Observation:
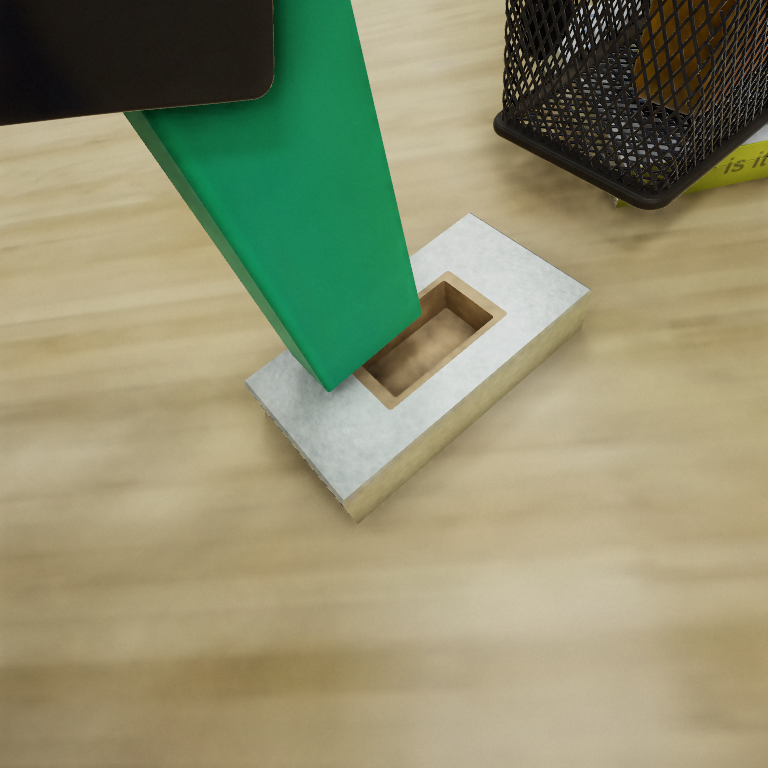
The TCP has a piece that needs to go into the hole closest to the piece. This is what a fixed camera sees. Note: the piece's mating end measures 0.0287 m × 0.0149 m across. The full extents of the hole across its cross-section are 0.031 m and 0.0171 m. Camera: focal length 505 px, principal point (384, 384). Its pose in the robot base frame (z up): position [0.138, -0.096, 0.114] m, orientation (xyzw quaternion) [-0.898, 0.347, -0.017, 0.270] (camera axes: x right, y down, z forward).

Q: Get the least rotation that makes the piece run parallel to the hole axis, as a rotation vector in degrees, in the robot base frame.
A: [0, 3, 0]
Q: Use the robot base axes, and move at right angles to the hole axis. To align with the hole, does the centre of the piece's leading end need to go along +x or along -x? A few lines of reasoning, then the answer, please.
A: Move right ≈ 14.6 mm, along [0.88, -0.48, 0.00]
Move to the far side ≈ -2.1 mm, along [0.48, 0.88, 0.00]
x: 14.6 × 0.88 + -2.1 × 0.48 = 11.8 mm
Answer: +x
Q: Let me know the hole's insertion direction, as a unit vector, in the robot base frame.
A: [0.00, 0.00, -1.00]
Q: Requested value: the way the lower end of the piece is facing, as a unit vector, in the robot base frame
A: [0.05, 0.00, -1.00]
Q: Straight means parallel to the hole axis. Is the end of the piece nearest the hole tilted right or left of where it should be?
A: right
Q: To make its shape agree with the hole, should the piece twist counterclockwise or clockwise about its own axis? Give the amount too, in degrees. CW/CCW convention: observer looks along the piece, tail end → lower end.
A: 0 degrees
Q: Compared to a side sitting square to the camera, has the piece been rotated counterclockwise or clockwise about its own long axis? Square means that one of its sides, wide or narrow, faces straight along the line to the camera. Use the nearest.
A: counterclockwise
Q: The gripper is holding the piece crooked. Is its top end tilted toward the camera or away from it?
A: toward
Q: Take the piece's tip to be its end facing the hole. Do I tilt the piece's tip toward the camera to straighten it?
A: Yes.
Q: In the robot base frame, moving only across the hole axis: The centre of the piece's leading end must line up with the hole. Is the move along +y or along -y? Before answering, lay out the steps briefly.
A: Move right ≈ 14.6 mm, along [0.88, -0.48, 0.00]
Move to the far side ≈ -2.1 mm, along [0.48, 0.88, 0.00]
y: 14.6 × -0.48 + -2.1 × 0.88 = -8.9 mm
Answer: -y
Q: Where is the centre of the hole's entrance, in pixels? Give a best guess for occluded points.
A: (421, 335)
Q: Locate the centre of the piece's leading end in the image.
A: (357, 335)
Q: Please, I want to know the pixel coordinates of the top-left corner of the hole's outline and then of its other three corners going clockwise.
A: (349, 353), (444, 279), (494, 317), (395, 398)
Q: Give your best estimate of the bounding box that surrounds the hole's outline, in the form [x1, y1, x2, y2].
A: [349, 279, 494, 398]
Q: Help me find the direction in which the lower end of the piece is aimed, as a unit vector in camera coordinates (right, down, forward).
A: [0.19, 0.46, 0.87]
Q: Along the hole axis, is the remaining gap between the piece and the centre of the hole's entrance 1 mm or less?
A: no
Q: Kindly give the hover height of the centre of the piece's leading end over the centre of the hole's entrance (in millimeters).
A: 3.6 mm
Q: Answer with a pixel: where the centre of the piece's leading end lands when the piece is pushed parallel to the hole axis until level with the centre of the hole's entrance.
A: (360, 343)
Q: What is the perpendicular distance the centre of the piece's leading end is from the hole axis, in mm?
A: 14.7 mm
